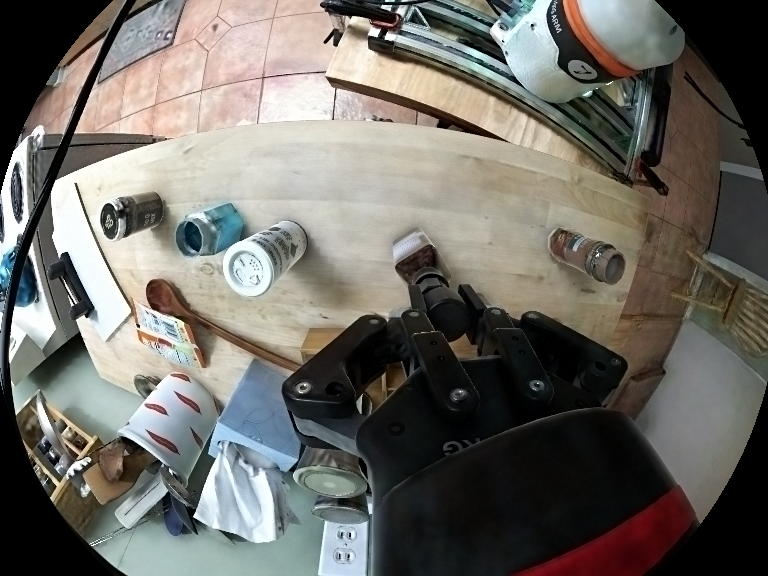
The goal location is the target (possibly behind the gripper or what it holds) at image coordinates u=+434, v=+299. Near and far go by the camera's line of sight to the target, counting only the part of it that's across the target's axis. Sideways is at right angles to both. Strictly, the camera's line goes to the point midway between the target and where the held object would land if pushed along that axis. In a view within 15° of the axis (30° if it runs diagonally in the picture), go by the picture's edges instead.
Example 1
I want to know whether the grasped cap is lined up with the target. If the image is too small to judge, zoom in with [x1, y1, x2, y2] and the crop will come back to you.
[380, 240, 480, 340]
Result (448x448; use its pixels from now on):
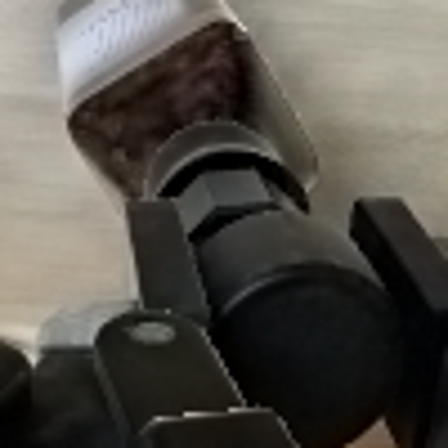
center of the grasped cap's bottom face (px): [274, 303]
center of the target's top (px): [245, 268]
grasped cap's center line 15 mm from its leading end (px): [297, 357]
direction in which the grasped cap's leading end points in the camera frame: [0.00, -0.37, 0.93]
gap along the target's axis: 19.7 mm
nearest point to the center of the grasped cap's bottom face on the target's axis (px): [270, 329]
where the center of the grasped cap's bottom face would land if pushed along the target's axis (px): [248, 243]
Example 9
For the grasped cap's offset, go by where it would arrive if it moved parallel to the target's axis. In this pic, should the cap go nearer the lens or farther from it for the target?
Farther
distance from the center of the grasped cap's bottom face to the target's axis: 3.9 mm
